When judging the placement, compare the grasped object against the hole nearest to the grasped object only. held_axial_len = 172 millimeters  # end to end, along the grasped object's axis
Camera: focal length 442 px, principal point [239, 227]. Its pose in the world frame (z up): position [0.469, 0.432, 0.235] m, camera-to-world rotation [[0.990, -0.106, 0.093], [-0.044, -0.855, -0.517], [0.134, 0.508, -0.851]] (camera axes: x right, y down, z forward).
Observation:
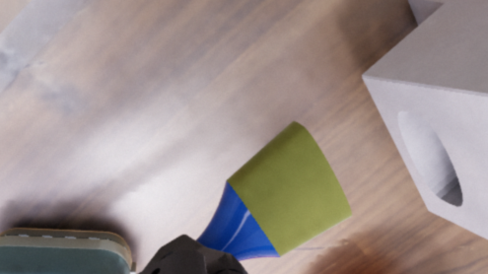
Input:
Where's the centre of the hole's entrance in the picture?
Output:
[430, 161]
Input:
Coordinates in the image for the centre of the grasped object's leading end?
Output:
[323, 170]
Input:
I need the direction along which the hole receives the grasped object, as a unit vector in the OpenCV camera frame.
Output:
[0.76, -0.66, 0.01]
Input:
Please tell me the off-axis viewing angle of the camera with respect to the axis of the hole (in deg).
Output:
66°
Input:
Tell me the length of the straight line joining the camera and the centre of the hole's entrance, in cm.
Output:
21.2 cm
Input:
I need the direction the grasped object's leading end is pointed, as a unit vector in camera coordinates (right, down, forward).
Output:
[0.81, -0.59, 0.01]
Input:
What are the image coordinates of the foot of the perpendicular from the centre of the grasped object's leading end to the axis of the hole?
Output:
[367, 216]
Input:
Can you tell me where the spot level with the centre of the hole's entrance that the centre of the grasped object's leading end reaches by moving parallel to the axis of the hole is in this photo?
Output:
[384, 117]
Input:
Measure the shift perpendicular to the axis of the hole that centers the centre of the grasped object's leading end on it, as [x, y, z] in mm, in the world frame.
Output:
[15.1, -15.2, 18.3]
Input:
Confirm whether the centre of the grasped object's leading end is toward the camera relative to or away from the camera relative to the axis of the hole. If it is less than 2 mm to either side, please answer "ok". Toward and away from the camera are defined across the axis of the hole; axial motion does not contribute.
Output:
away
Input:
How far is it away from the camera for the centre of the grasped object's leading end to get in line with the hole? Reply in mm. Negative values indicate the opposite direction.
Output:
-3.6
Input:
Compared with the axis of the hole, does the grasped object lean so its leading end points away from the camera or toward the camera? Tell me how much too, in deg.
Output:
0°
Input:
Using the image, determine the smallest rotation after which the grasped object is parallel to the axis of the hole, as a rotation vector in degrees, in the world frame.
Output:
[-1, 3, 4]
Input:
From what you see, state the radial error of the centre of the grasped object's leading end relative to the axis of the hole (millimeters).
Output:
28.1 mm
